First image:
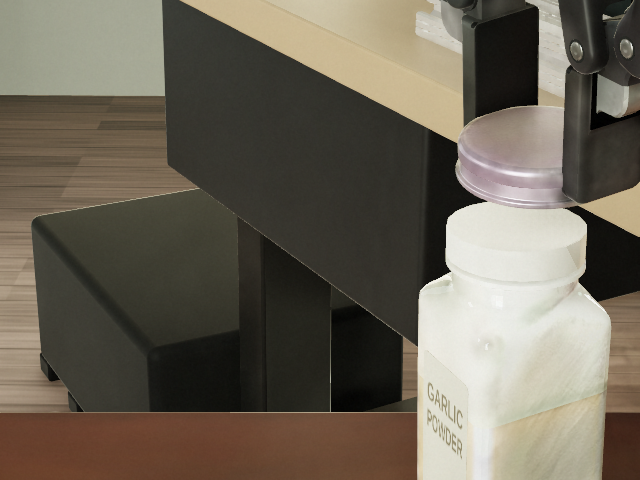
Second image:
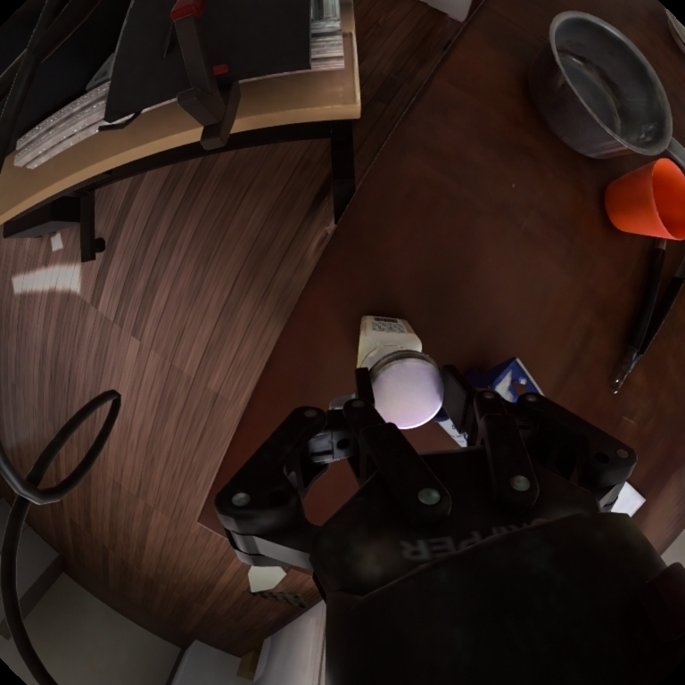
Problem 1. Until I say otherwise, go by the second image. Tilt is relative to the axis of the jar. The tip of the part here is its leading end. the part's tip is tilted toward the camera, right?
yes
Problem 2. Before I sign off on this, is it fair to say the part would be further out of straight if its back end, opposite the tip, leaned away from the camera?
Yes
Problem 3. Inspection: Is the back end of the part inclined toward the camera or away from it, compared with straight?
The back end is inclined 6° away from the camera.
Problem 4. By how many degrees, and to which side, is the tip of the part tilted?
2° to the left
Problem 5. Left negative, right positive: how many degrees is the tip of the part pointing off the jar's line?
-2°
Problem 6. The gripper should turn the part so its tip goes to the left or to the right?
So the tip goes to the right.
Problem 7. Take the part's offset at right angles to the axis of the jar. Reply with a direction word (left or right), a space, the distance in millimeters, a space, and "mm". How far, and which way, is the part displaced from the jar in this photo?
right 6.0 mm
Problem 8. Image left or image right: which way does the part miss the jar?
Image right
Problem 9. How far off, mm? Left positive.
-6.0 mm
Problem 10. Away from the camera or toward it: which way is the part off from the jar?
toward
